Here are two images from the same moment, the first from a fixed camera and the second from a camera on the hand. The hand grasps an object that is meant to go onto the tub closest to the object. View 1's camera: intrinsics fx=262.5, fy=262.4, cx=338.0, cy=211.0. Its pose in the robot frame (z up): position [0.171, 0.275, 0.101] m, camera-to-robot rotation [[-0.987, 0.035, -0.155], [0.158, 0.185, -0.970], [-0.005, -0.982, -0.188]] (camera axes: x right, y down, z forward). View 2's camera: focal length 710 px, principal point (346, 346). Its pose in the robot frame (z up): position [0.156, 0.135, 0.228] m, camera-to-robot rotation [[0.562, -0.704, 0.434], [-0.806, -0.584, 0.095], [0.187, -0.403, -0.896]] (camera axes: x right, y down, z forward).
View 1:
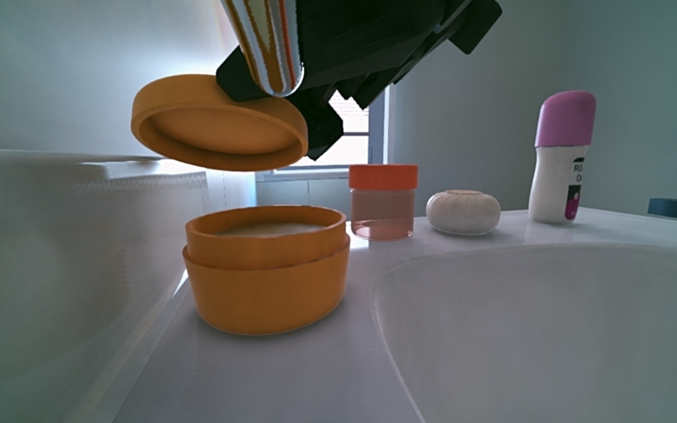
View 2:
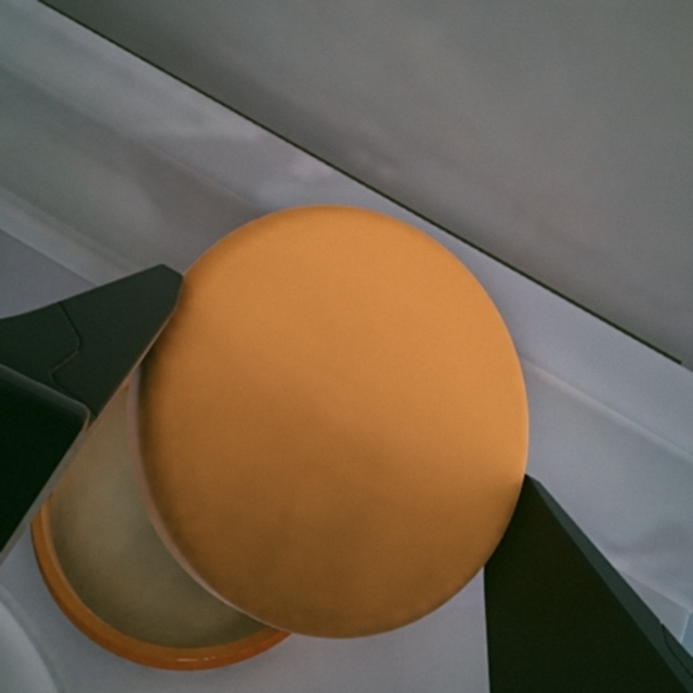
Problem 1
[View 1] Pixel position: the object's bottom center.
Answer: (229, 148)
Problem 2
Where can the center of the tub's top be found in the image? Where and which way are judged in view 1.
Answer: (271, 217)
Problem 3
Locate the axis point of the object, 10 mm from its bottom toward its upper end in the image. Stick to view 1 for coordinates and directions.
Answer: (230, 128)
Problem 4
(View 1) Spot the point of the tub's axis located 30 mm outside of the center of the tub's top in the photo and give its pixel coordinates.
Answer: (267, 148)
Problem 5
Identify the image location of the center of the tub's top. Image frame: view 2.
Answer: (200, 486)
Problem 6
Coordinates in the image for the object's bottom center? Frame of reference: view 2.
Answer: (332, 415)
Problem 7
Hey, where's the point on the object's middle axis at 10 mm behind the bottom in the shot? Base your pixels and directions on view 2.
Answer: (358, 411)
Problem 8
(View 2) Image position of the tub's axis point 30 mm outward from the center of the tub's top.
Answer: (201, 447)
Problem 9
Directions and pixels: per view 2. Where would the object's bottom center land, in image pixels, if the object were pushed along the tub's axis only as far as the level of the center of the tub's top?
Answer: (309, 459)
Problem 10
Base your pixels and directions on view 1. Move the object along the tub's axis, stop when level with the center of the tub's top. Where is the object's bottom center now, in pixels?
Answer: (234, 212)
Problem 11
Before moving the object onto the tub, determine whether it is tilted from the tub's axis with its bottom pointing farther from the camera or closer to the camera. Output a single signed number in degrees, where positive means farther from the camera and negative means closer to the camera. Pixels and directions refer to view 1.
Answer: -20
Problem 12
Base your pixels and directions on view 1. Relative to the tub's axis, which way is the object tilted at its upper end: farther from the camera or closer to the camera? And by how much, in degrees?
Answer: farther, 20 deg
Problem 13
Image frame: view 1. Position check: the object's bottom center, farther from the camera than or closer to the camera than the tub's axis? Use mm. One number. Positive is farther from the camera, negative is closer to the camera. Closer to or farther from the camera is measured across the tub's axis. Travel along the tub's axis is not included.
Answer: 17.7
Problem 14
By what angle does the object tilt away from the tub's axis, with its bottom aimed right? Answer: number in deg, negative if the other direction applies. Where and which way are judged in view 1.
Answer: -4
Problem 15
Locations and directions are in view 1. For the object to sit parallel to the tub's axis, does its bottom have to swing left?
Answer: no
